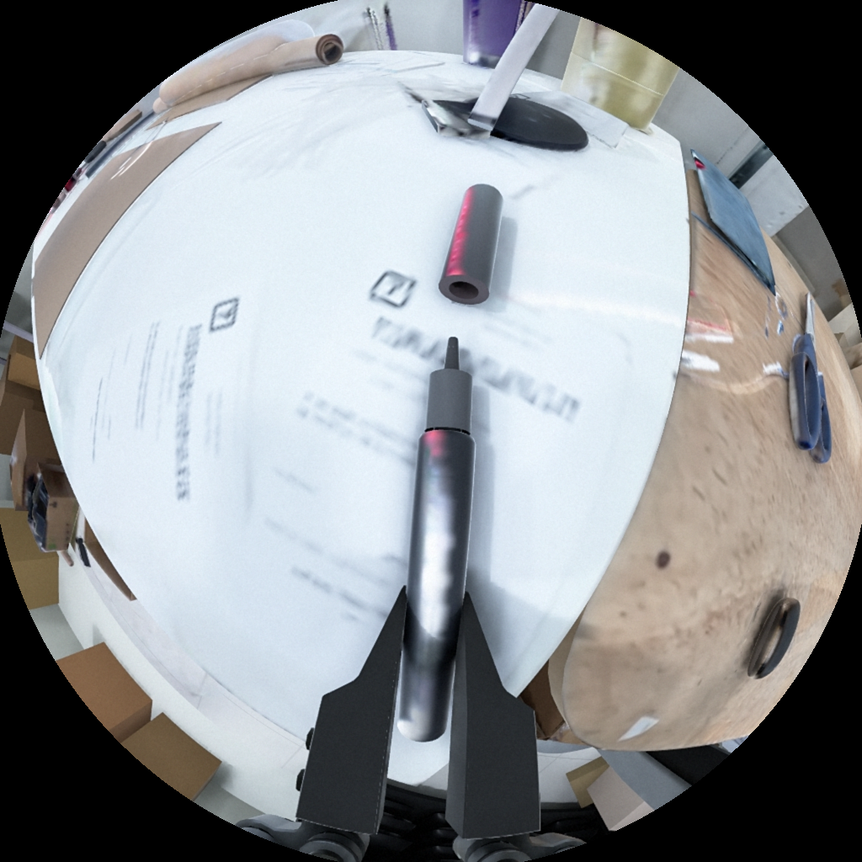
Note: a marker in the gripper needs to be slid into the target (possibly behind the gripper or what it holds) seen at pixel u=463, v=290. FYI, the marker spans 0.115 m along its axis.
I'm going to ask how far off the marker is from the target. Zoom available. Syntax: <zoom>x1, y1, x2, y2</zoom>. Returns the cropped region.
<zoom>340, 260, 530, 450</zoom>
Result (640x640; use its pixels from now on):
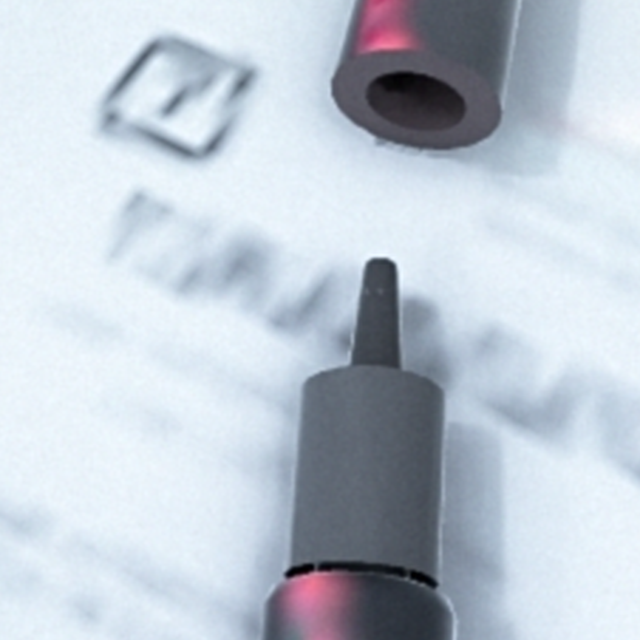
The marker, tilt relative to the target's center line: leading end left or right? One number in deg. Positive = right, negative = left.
-8
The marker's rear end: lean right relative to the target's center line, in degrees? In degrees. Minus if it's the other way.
8
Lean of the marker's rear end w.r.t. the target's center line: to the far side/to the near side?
Near side
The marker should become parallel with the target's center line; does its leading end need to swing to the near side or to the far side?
Near side
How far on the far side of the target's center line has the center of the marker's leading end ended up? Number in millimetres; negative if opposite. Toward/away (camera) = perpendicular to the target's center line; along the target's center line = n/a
2.1
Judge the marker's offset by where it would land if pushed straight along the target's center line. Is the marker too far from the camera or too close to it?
Too far from the camera, by 2.1 mm.
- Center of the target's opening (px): (415, 102)
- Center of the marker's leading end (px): (381, 263)
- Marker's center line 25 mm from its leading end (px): (363, 549)
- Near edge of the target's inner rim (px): (422, 73)
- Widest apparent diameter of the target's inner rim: 103 px
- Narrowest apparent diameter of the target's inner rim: 56 px
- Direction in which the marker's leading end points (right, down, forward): [0.08, -0.97, 0.23]
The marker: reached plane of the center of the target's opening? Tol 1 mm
No
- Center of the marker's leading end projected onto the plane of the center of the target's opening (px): (413, 115)
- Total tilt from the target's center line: 10°
